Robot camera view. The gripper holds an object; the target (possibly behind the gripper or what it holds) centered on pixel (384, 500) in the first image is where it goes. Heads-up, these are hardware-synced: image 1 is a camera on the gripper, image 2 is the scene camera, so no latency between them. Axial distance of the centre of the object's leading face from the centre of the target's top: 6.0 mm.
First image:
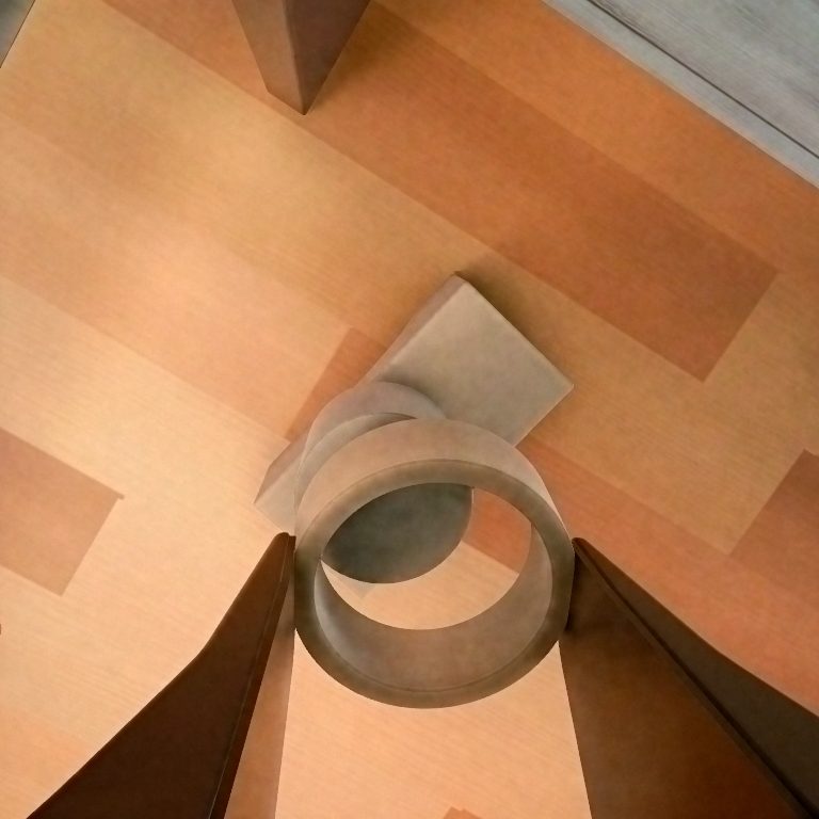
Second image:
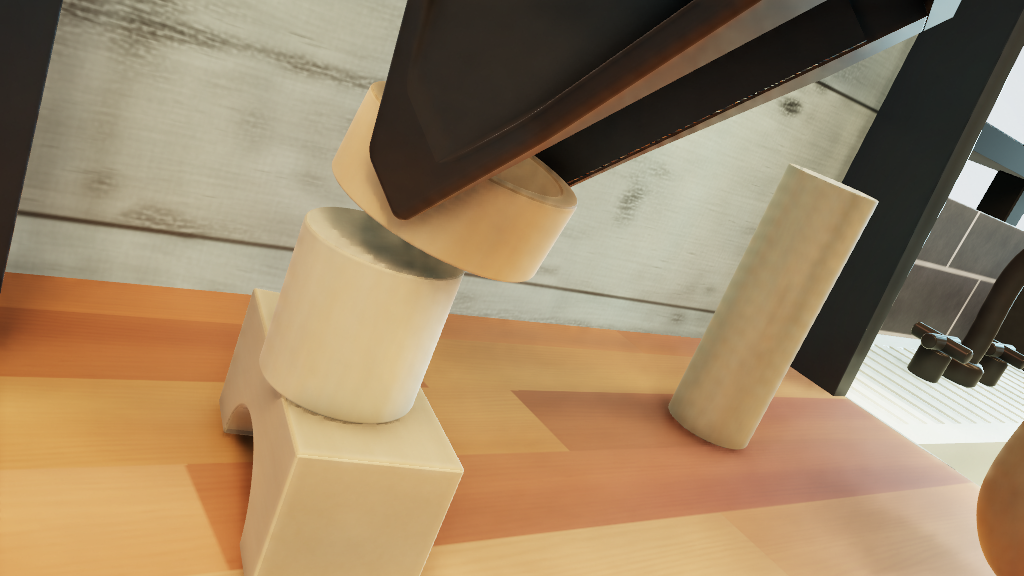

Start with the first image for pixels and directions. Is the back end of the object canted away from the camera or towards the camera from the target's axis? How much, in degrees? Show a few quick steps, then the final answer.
If it were straight, the object would be seen about 20° from end-on
It's seen about 29° from end-on
Its back end leans 29 - 20 = 9° away from the camera, so its leading end points towards the camera
So: 9° away

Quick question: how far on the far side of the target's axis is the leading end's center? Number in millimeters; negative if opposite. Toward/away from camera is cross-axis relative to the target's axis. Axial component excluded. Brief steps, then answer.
The first image: leading end at [425, 538], target at [384, 500]
The second image: leading end at [436, 216], target at [387, 240]
Let g be the gap along the axis, d the offset away from the first image's camera, and s the offset to the right in the first image
s ≈ 5.7 mm
In the first image it looks 6.2 mm out along the axis: 0.3 g + 0.95 d - 0.06 s = 6.2
In the second image it looks 6.9 mm out along the axis: 0.95 g - 0.1 d + 0.28 s = 6.9
Solving: g = 6.1 mm, d = 5.0 mm
So: +5.0
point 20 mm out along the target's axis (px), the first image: [386, 544]
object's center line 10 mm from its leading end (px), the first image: [431, 572]
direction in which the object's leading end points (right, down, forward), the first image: [-0.07, -0.35, 0.93]
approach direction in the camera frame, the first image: [-0.05, -0.20, 0.98]
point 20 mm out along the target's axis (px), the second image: [426, 131]
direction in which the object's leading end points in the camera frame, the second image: [-0.50, 0.81, 0.32]
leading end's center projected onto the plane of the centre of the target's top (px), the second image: [424, 247]
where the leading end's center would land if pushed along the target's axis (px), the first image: [422, 525]
